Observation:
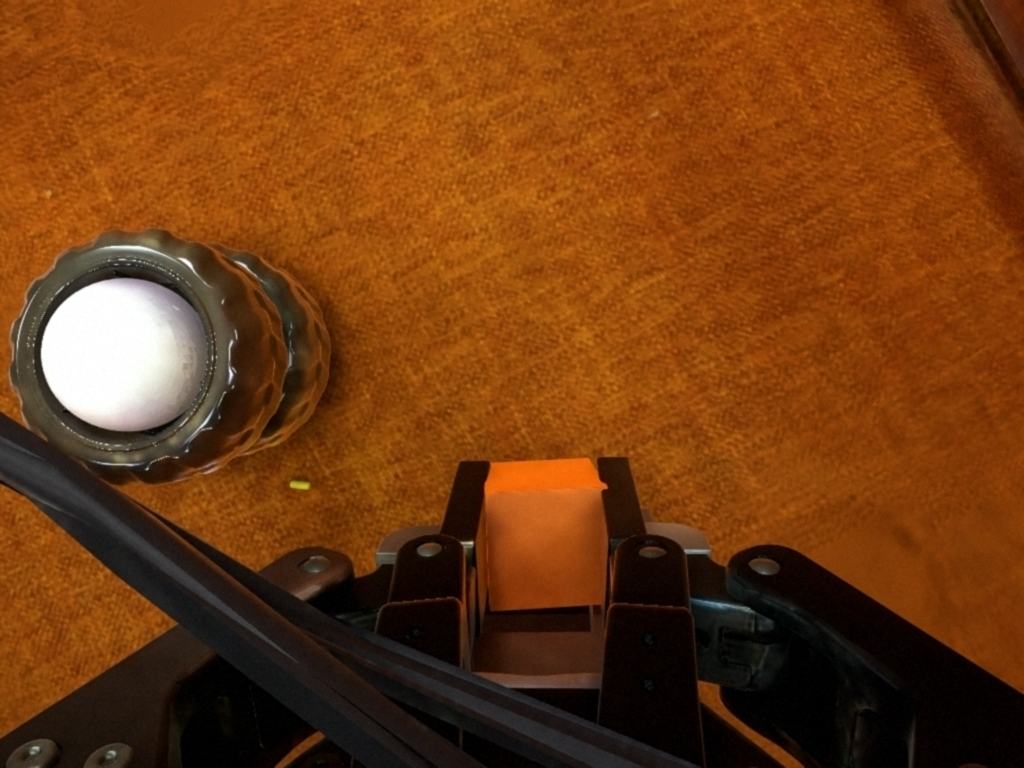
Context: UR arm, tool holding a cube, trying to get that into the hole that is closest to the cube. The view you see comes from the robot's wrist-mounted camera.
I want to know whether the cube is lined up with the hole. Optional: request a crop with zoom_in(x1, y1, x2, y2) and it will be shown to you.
zoom_in(410, 410, 740, 740)
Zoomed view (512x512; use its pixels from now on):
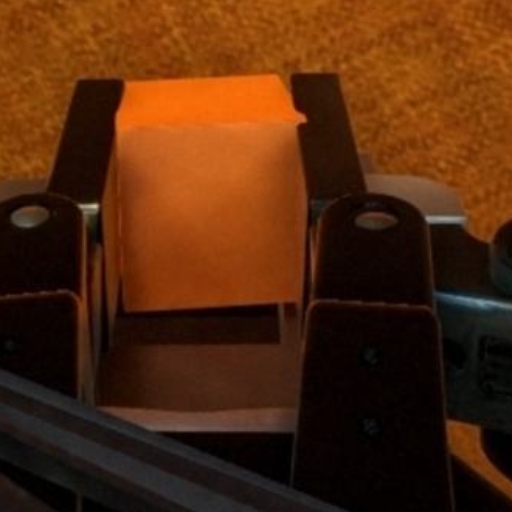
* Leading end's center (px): [208, 270]
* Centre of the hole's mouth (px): [179, 284]
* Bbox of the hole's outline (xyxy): [65, 230, 286, 346]
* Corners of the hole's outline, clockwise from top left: [88, 233], [276, 230], [286, 343], [65, 346]
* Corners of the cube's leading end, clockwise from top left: [118, 243], [281, 234], [311, 302], [124, 313]
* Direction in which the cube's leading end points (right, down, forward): [0.04, 0.99, 0.14]
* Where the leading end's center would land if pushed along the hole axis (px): [209, 283]
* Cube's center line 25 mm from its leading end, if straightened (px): [202, 110]
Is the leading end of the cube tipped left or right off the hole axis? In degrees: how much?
Left, 1 degree
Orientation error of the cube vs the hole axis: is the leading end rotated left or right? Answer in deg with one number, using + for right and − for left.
-1
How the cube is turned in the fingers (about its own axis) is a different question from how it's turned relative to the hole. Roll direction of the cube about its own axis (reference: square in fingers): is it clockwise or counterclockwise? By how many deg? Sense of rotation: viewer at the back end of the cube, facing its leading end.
Counterclockwise, 7 degrees
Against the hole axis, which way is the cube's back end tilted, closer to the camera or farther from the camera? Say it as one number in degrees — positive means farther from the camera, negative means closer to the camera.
9
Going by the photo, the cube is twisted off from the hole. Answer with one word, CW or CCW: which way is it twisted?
CCW
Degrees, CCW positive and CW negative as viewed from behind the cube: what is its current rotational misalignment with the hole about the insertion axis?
7°
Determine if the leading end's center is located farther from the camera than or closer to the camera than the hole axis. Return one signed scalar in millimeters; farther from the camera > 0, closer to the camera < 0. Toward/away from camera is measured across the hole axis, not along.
0
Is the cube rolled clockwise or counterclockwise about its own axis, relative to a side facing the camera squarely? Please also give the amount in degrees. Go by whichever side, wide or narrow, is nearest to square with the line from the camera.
Counterclockwise, 5 degrees
